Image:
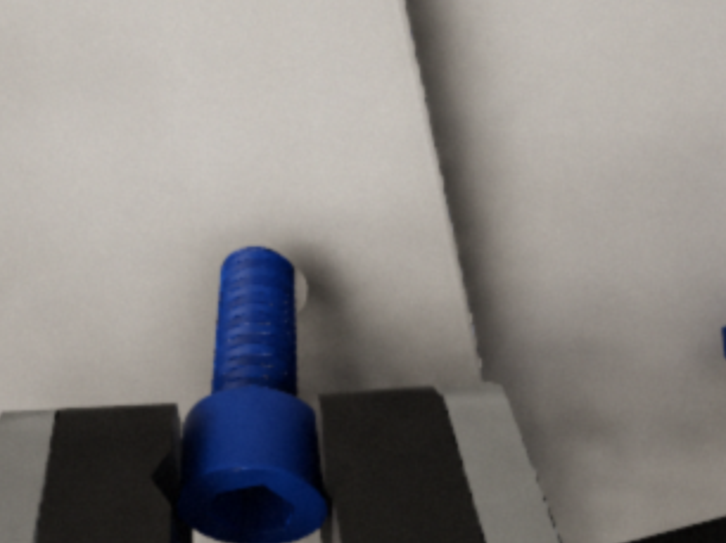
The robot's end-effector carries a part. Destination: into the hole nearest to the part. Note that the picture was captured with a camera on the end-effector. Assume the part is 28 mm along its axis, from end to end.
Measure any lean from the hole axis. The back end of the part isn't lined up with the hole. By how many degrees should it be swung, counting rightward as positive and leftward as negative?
+11°
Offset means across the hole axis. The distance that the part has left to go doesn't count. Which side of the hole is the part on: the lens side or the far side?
the lens side
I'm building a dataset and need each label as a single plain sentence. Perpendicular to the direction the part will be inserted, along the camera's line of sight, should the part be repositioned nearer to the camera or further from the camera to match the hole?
It should be repositioned further from the camera.
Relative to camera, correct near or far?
Far
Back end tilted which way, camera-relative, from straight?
Away from the camera.
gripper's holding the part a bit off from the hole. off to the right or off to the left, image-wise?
to the left
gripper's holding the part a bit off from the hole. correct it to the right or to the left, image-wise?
to the right
